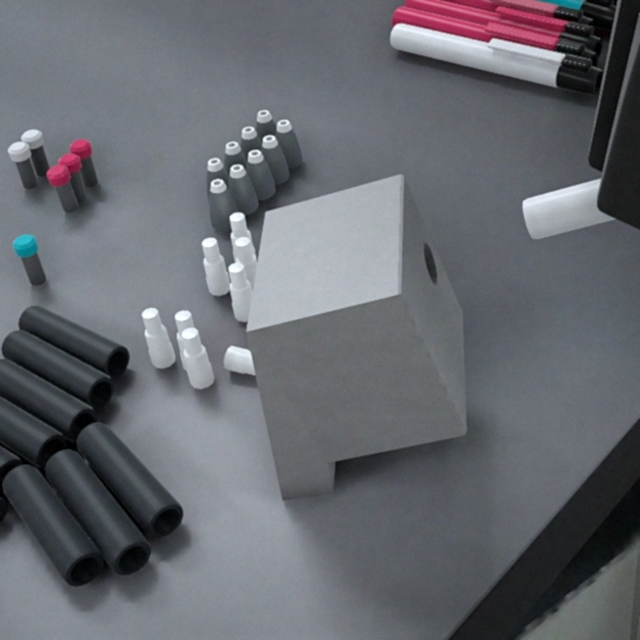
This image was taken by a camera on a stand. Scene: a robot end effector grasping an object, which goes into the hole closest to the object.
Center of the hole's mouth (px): (430, 263)
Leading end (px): (528, 219)
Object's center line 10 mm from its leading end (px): (571, 208)
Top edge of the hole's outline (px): (425, 242)
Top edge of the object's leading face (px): (523, 199)
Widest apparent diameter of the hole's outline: 44 px
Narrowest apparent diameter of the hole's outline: 9 px
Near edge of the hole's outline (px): (426, 265)
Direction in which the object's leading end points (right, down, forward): [-0.90, 0.22, 0.38]
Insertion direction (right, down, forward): [-0.92, 0.22, 0.31]
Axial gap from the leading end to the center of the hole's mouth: 23 mm
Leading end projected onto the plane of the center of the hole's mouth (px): (432, 244)
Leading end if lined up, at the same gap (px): (529, 238)

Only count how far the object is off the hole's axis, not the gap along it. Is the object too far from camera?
Yes

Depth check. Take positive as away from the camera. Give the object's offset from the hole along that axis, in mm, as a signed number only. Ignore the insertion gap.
+7

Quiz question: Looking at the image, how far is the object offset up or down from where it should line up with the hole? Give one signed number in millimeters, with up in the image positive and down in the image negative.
+4 mm
